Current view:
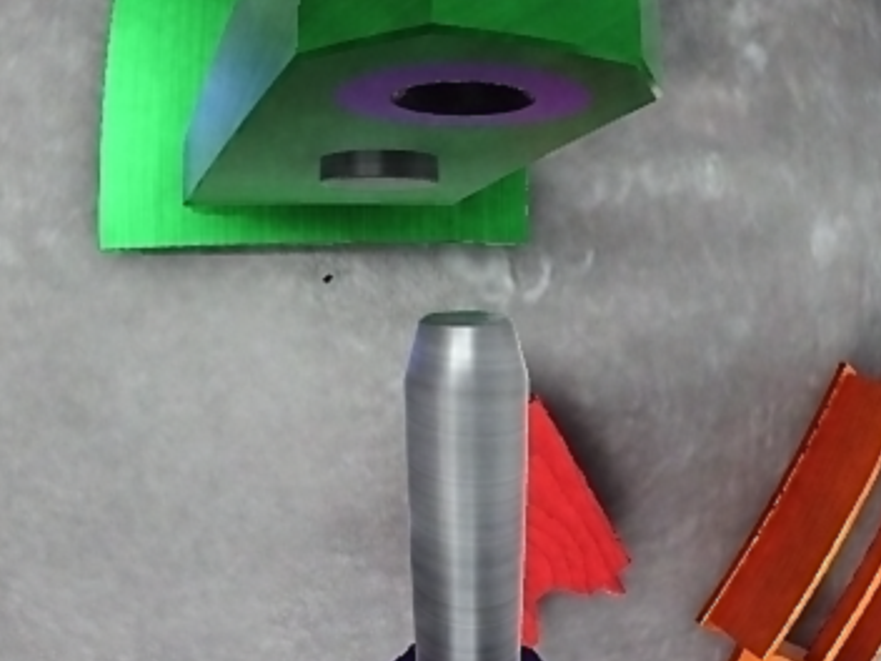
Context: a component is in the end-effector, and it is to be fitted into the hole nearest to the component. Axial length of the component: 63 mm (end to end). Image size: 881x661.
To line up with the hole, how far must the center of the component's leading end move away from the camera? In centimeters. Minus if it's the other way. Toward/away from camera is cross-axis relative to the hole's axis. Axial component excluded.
0.5
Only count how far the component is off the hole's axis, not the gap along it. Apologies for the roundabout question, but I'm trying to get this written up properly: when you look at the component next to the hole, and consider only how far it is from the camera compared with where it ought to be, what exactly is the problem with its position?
It's too close to the camera
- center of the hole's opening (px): (462, 98)
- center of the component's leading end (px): (465, 315)
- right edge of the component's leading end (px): (518, 315)
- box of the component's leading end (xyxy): [413, 310, 518, 322]
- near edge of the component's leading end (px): (465, 322)
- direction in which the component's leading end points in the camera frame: [-0.01, -0.99, -0.16]
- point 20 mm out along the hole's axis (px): (464, 379)
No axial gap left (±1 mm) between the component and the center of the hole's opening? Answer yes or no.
no
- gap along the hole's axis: 1.5 cm
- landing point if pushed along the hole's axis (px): (464, 82)
